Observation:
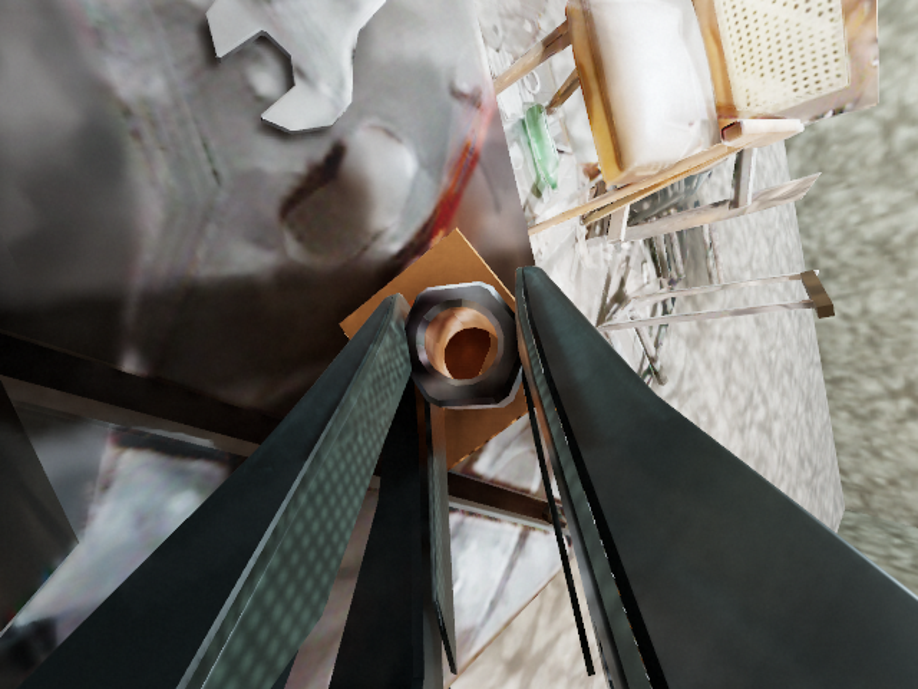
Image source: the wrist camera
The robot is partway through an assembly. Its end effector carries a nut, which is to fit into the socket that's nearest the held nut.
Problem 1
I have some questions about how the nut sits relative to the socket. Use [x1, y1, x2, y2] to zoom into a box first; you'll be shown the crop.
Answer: [300, 160, 660, 520]
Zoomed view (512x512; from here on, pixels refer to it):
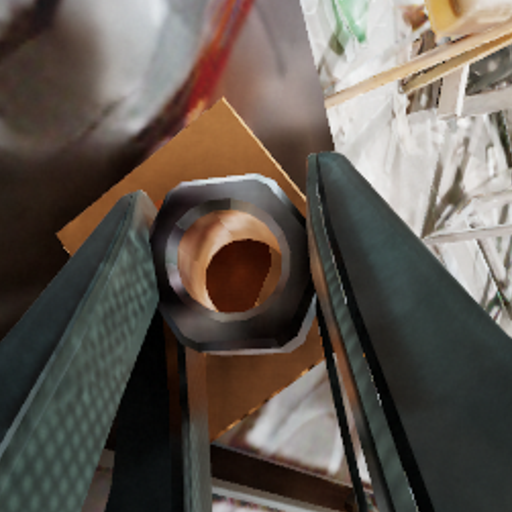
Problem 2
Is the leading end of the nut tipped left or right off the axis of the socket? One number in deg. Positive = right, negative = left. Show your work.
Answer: Leading end at (248, 282)
10 mm back along its center line: (235, 267)
If it were straight, that would be at (236, 277)
The difference has a component of 1.2 px left
At about 7.82 px/mm, that's 1.2 / 7.82 = 0.2 mm
Its back end leans asin(0.2 / 10) = 1° that way, so its leading end points right
Final answer: +1
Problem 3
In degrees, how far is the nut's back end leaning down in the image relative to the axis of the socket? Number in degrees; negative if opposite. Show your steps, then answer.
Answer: Leading end at (248, 282)
10 mm back along its center line: (235, 267)
If it were straight, that would be at (236, 277)
The difference has a component of 9.9 px up in the image
At about 7.92 px/mm, that's 9.9 / 7.92 = 1.2 mm
Its back end leans asin(1.2 / 10) = 7° that way, so its leading end points down in the image
Final answer: -7
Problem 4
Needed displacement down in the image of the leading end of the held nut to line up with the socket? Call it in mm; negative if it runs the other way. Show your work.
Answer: Leading end at (248, 282), socket at (196, 263)
Gap along the axis ≈ 7.3 mm
Pushed straight in, it lands at (255, 284)
Its miss has a component of 22.5 px down in the image
Scale that way ≈ 6.1 px/mm
Offset = 22.5 / 6.1 = 3.7 mm
Final answer: -3.7
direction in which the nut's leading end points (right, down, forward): [0.21, 0.22, 0.95]
